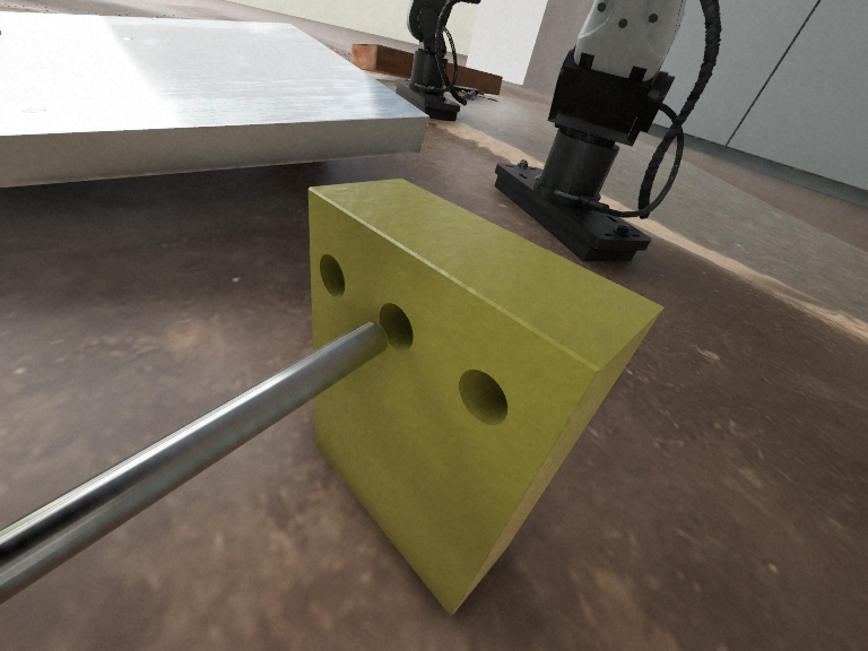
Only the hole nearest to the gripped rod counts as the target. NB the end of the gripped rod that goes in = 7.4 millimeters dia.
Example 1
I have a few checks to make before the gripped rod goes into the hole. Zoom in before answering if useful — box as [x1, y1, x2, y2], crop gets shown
[230, 230, 440, 440]
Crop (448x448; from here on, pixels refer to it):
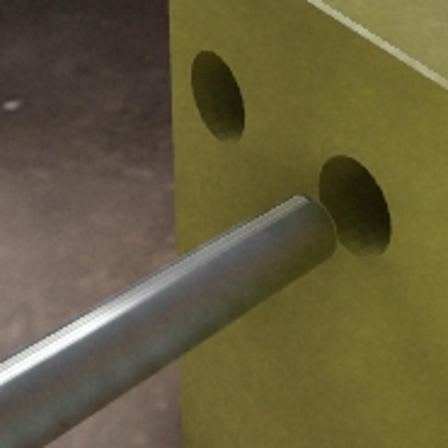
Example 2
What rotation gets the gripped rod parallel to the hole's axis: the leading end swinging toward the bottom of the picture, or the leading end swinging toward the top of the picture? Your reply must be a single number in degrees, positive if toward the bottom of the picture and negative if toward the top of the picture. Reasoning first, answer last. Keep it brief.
Leading end at (317, 222)
20 mm back along its center line: (143, 329)
If it were straight, that would be at (128, 303)
The difference has a component of 29.4 px toward the bottom of the picture
At about 11.95 px/mm, that's 29.4 / 11.95 = 2.5 mm
Its rear end leans asin(2.5 / 20) = 7° that way, so its leading end points toward the top of the picture
Final answer: 7
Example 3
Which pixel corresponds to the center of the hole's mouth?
(353, 208)
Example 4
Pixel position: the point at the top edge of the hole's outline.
(331, 157)
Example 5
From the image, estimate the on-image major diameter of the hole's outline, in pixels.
111 px
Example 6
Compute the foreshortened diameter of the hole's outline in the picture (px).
62 px
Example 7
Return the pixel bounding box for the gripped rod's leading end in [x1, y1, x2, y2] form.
[292, 188, 344, 254]
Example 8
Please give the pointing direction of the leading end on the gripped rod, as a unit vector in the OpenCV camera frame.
[0.63, -0.43, 0.64]
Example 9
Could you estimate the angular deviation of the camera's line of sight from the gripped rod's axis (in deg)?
58°
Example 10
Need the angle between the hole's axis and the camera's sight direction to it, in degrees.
56°
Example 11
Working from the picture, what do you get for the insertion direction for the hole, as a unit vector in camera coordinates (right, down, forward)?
[0.70, -0.33, 0.64]
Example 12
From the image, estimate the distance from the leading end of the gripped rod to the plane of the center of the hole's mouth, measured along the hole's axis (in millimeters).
4.8 mm
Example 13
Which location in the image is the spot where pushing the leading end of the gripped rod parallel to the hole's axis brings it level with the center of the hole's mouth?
(354, 206)
